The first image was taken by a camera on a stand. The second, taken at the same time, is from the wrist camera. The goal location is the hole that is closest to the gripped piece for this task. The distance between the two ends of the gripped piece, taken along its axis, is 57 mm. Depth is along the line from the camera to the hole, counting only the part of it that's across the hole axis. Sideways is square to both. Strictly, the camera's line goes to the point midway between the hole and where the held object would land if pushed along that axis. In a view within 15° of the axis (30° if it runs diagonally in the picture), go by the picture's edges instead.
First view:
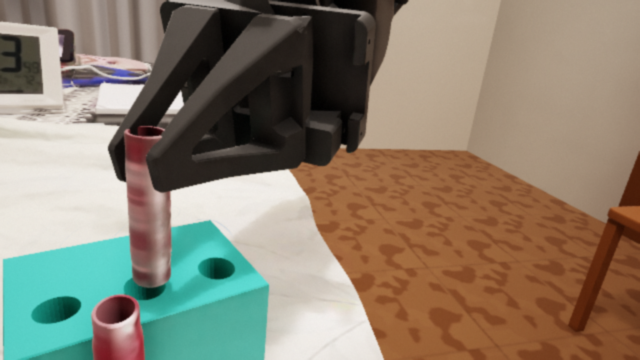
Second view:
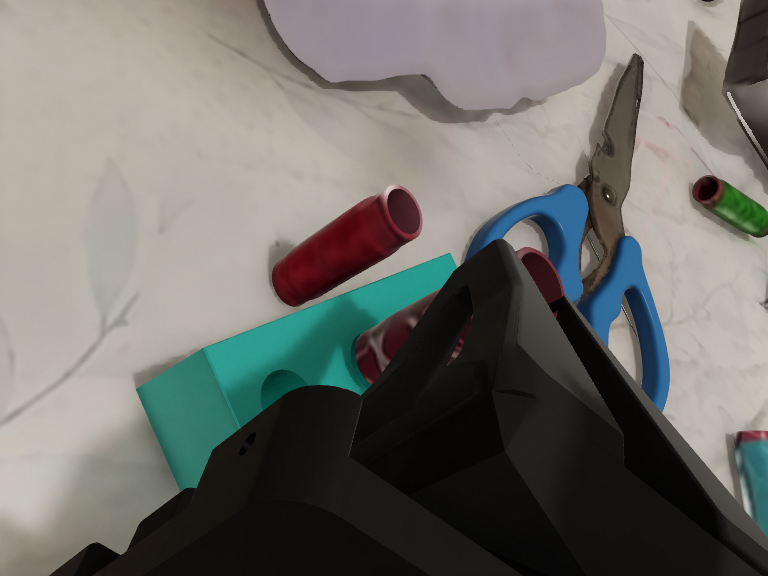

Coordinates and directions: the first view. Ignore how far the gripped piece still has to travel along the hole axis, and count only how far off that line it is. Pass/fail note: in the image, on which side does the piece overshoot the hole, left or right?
Right

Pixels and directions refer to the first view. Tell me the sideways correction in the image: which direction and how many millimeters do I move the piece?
Left, 2.6 mm
